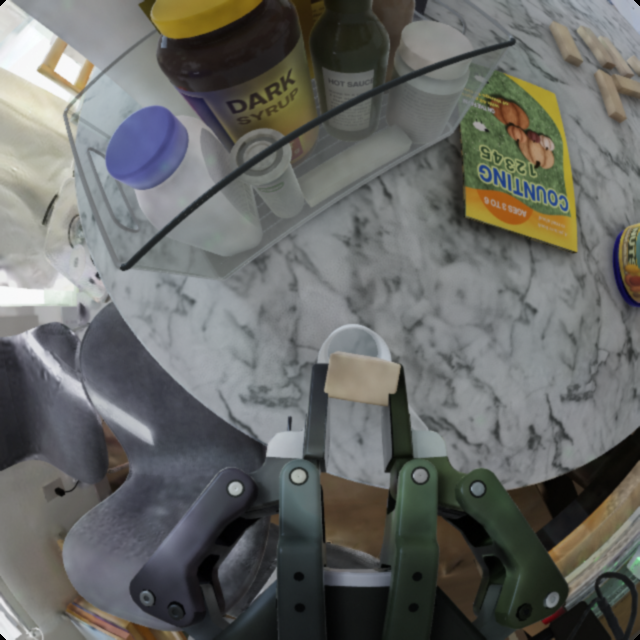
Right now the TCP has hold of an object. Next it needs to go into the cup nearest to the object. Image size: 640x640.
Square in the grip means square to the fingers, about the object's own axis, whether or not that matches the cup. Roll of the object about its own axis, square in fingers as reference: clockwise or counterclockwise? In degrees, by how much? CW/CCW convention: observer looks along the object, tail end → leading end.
9° clockwise

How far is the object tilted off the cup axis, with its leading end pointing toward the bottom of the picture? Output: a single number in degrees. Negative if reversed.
+8

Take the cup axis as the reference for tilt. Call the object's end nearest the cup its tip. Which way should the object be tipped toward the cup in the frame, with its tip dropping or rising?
rising

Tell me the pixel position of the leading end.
(355, 367)

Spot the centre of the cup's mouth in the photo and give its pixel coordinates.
(354, 363)

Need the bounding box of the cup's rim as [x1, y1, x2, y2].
[319, 328, 389, 397]

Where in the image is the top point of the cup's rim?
(355, 328)

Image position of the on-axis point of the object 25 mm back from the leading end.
(357, 370)

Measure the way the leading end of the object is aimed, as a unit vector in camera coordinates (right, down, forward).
[0.08, 0.09, 0.99]

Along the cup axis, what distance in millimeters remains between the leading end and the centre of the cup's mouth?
Hard to tell when looking along the axis: roughly 0 to 18 mm. A look from the side would help.

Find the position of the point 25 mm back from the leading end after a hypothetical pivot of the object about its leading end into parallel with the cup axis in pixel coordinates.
(357, 376)

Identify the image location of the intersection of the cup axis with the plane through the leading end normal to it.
(355, 367)

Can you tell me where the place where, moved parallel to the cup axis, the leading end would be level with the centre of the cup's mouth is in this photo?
(354, 363)
